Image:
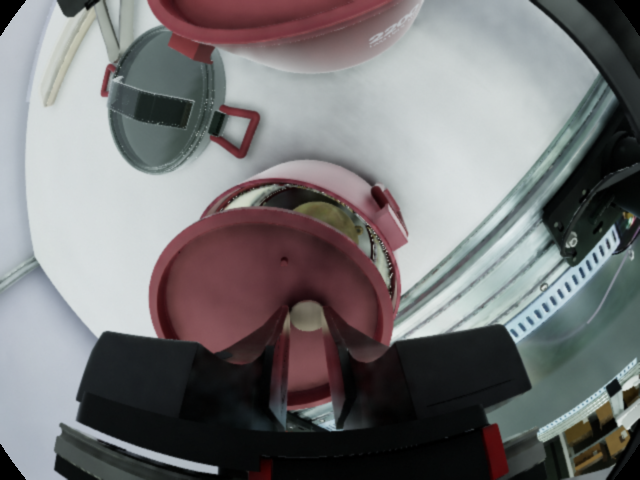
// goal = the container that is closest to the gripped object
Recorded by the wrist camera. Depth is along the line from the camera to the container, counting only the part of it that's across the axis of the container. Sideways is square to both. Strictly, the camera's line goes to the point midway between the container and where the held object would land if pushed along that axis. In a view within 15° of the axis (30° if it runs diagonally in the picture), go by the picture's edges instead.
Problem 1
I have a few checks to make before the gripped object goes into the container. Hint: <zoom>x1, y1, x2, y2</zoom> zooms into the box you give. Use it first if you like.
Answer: <zoom>90, 70, 480, 460</zoom>
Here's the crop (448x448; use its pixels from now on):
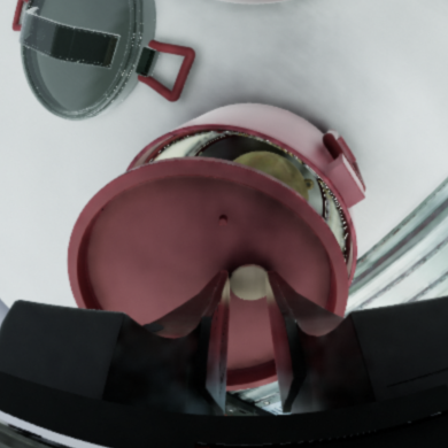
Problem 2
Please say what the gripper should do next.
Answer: Tilt the gripped object's back end 10° left and 12° to the far side, pivoting on its leading end. Move the gripped object 12.3 mm to the near side. Then slide it straight in.
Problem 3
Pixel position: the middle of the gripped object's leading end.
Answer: (204, 290)
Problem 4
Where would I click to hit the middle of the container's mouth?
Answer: (223, 254)
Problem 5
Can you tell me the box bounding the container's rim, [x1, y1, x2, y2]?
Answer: [119, 129, 352, 336]
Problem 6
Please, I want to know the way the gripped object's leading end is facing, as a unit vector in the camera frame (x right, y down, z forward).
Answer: [-0.04, -0.32, 0.95]
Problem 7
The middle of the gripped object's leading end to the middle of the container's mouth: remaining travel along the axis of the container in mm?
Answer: 18.8 mm
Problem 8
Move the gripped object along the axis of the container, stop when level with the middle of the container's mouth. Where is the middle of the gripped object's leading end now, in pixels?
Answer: (215, 268)
